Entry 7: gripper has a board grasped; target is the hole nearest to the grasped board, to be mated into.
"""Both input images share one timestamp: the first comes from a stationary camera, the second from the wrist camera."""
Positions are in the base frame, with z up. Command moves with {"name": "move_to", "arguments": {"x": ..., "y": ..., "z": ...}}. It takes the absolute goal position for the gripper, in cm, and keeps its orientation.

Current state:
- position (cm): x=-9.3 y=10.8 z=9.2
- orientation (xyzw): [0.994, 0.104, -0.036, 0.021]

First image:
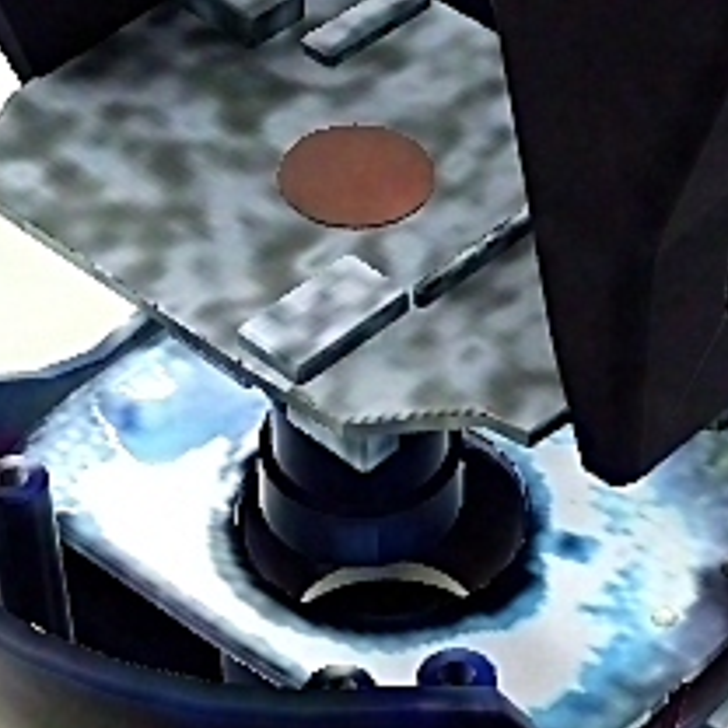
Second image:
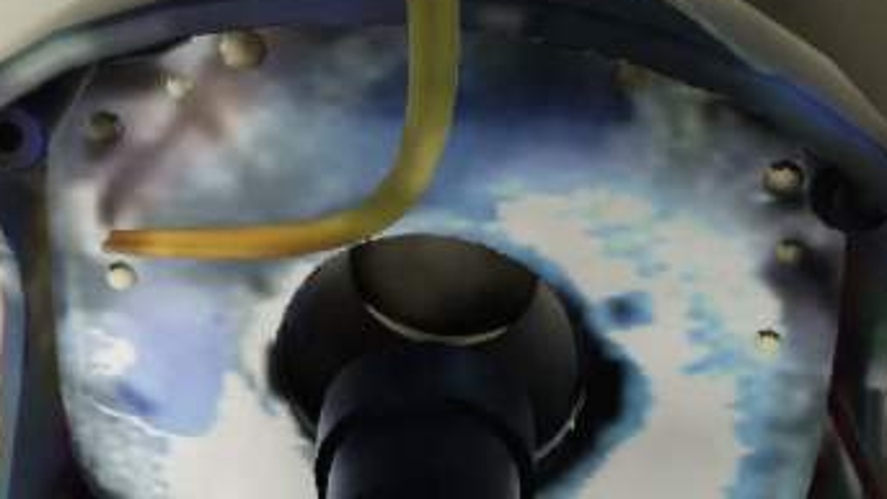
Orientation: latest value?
[0.994, 0.104, -0.036, 0.021]

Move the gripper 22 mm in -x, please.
{"name": "move_to", "arguments": {"x": -11.5, "y": 10.8, "z": 9.2}}

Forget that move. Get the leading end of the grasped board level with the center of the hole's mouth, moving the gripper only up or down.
{"name": "move_to", "arguments": {"x": -9.3, "y": 10.8, "z": 8.9}}
